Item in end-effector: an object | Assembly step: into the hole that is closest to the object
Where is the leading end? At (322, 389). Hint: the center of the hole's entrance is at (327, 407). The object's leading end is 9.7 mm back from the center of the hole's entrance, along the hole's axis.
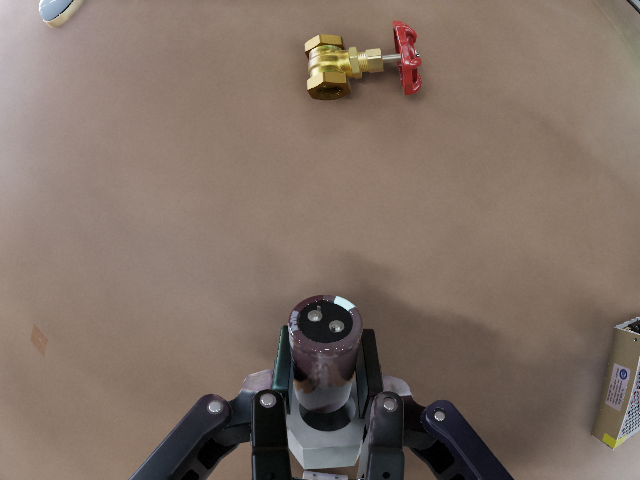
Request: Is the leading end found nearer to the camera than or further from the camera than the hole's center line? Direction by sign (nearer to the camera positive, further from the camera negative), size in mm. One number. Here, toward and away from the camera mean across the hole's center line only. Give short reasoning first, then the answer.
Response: Leading end at (322, 389), hole at (327, 407)
Gap along the axis ≈ 9.7 mm
Pushed straight in, it lands at (322, 399)
Its miss has a component of 8.3 px further from the camera
Scale that way ≈ 1.47 px/mm
Offset = 8.3 / 1.47 = 5.6 mm
Answer: -5.6

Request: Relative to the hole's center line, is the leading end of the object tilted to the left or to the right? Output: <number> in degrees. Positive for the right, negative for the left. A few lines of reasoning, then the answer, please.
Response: Leading end at (322, 389)
50 mm back along its center line: (325, 336)
If it were straight, that would be at (324, 323)
The difference has a component of 1.1 px to the right
At about 2.4 px/mm, that's 1.1 / 2.4 = 0.5 mm
Its back end leans asin(0.5 / 50) = 1° that way, so its leading end points to the left
Answer: -1

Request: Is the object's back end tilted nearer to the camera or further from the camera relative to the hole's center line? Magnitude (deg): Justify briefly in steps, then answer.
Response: Leading end at (322, 389)
50 mm back along its center line: (325, 336)
If it were straight, that would be at (324, 323)
The difference has a component of 12.0 px nearer to the camera
At about 1.64 px/mm, that's 12.0 / 1.64 = 7.3 mm
Its back end leans asin(7.3 / 50) = 8° that way, so its leading end points further from the camera
Answer: Nearer, 8°

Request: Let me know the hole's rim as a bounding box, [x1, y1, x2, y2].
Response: [299, 385, 355, 431]

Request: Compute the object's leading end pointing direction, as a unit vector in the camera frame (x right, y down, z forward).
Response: [-0.01, 0.81, 0.59]

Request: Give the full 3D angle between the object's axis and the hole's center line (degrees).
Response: 8°
